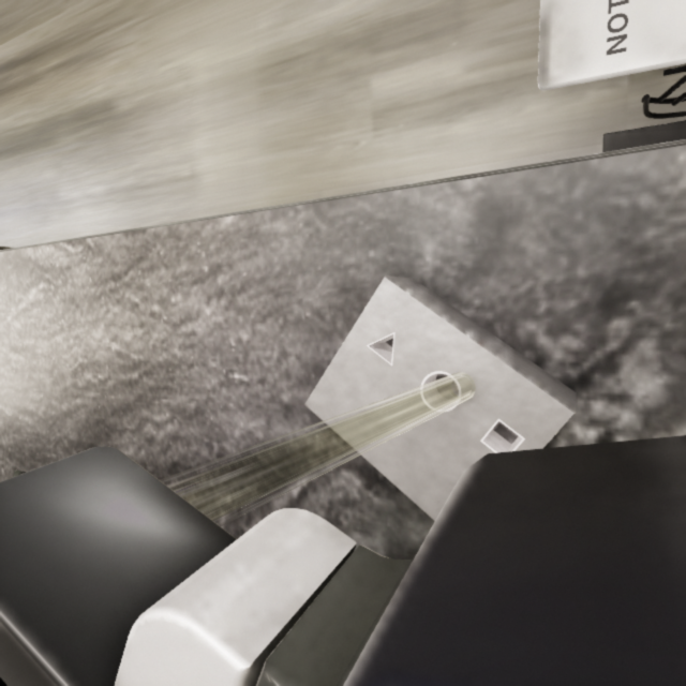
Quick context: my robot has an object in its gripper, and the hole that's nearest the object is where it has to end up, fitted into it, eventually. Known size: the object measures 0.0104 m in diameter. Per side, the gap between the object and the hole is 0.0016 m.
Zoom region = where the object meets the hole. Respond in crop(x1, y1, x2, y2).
crop(390, 320, 520, 450)
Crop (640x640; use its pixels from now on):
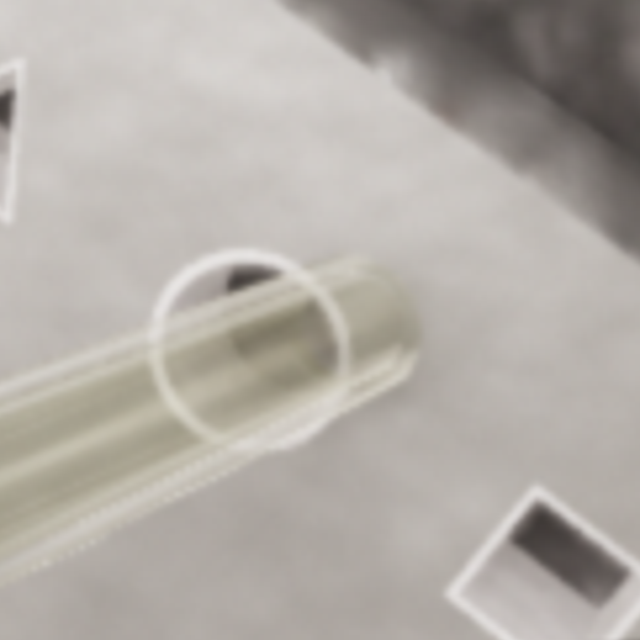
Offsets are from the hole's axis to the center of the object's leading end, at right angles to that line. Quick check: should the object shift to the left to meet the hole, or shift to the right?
It should shift to the left.
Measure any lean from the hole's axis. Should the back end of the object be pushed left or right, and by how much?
Right, 8°
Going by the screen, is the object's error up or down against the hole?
The error is up on the screen.
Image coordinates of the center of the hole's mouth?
(248,351)
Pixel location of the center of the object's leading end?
(353,325)
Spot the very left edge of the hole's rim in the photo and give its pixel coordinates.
(160,343)
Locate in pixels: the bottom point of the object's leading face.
(351,394)
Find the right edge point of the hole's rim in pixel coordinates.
(338,359)
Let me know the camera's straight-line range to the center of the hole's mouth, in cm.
17.7 cm
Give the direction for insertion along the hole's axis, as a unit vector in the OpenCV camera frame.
[0.45, -0.09, 0.89]
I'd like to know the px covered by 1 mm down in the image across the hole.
13.0
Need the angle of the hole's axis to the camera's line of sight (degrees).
19°
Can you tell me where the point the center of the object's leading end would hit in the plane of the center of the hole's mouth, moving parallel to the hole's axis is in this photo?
(357,321)
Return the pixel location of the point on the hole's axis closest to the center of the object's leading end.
(242,354)
